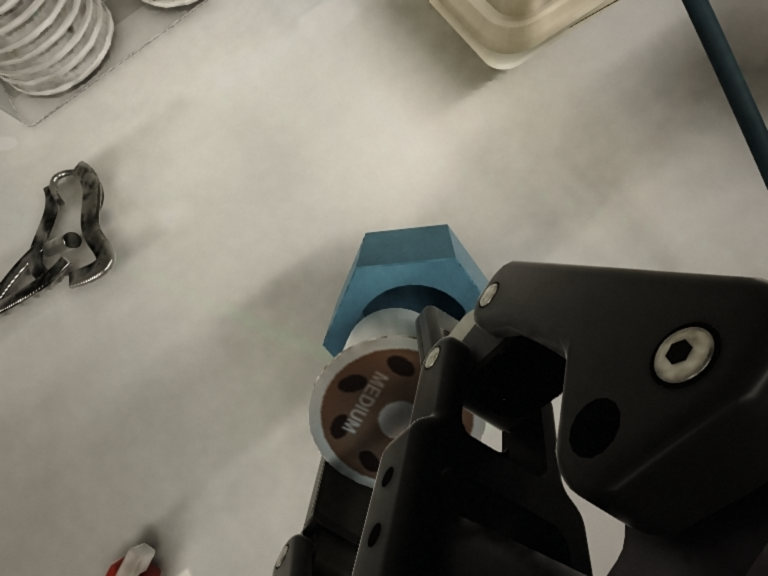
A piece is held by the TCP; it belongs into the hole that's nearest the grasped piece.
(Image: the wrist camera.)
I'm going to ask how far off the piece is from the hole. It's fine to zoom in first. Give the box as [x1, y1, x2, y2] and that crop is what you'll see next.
[230, 230, 480, 480]
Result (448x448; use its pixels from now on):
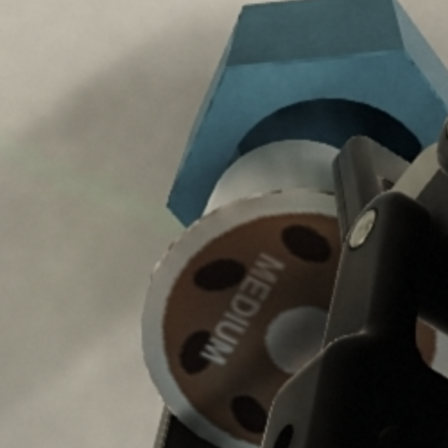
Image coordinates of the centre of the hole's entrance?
(329, 194)
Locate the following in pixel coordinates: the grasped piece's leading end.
(296, 219)
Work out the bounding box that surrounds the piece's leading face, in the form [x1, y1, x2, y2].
[209, 137, 383, 295]
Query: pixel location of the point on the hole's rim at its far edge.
(326, 281)
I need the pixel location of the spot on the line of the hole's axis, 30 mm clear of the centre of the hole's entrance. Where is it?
(330, 279)
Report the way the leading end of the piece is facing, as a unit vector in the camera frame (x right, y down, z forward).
[0.01, -0.30, 0.95]
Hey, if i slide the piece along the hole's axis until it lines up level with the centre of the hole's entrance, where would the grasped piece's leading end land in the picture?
(296, 209)
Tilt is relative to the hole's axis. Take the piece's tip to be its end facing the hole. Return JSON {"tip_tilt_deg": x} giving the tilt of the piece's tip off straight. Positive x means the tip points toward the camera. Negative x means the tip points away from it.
{"tip_tilt_deg": -7}
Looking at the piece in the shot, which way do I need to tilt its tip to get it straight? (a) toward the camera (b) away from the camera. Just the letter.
a
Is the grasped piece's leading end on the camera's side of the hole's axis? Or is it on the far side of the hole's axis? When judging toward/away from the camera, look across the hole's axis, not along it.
Far side
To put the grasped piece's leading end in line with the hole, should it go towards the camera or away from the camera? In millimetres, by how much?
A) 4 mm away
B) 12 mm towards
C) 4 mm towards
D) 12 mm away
C
